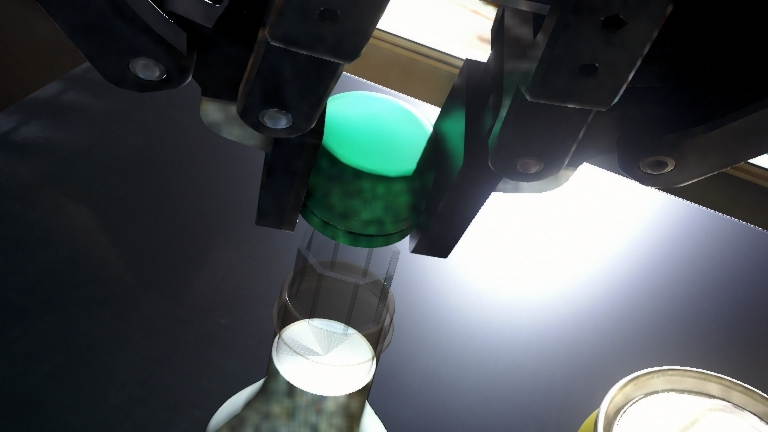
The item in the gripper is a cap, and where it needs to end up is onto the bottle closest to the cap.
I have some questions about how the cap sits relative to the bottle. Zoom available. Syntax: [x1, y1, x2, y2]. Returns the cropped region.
[210, 70, 470, 330]
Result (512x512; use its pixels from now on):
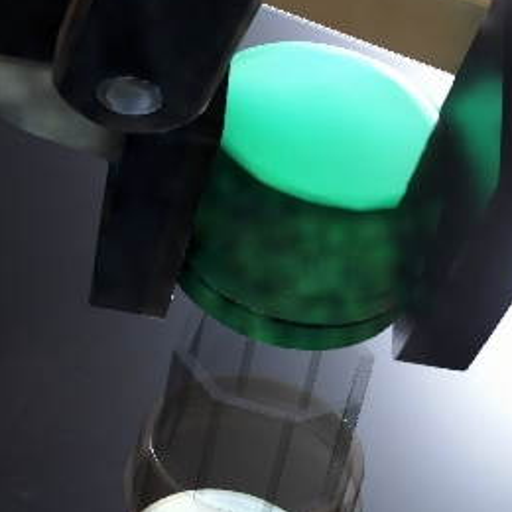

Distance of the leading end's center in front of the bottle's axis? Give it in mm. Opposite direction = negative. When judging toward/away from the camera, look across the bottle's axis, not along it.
-2.3

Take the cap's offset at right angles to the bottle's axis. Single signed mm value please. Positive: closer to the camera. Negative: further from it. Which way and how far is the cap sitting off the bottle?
-2.3

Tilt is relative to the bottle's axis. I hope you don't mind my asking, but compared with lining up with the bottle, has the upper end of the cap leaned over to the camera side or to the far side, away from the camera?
Camera side

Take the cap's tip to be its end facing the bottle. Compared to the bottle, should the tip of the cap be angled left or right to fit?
Right.
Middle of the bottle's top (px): (277, 352)
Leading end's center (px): (289, 257)
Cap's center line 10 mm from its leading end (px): (311, 183)
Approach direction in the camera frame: [-0.20, 0.79, 0.58]

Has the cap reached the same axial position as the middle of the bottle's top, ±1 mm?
No
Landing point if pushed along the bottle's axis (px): (270, 336)
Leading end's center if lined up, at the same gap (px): (296, 273)
